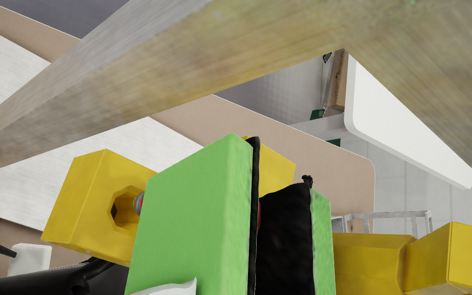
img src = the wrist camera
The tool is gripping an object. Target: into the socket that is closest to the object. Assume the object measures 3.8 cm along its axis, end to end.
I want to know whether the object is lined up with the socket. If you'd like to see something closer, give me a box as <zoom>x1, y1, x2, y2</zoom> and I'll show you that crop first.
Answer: <zoom>100, 150, 220, 270</zoom>
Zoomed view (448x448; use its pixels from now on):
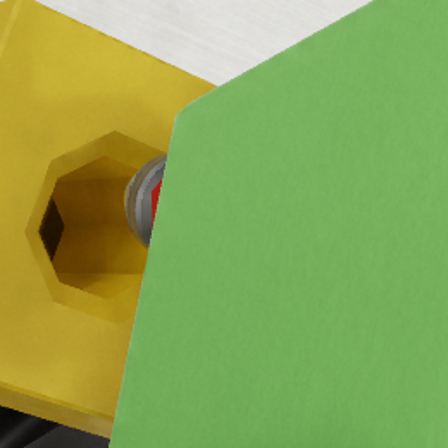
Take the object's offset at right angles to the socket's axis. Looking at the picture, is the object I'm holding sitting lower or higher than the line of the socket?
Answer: higher
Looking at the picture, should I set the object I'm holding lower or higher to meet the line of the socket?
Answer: lower
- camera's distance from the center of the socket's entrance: 11.3 cm
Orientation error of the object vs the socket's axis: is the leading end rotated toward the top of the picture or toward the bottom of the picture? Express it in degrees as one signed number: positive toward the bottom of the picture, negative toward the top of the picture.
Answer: -8.0
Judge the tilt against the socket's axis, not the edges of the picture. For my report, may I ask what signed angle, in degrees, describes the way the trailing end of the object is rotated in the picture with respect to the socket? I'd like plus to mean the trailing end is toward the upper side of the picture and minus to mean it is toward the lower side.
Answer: -8.0°
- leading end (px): [148, 196]
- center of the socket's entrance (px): [116, 226]
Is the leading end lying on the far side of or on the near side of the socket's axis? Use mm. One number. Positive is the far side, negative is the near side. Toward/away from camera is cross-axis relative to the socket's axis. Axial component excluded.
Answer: +2.0
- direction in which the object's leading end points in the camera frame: [-0.61, -0.02, 0.79]
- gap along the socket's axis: 0.8 mm
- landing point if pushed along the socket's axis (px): [142, 196]
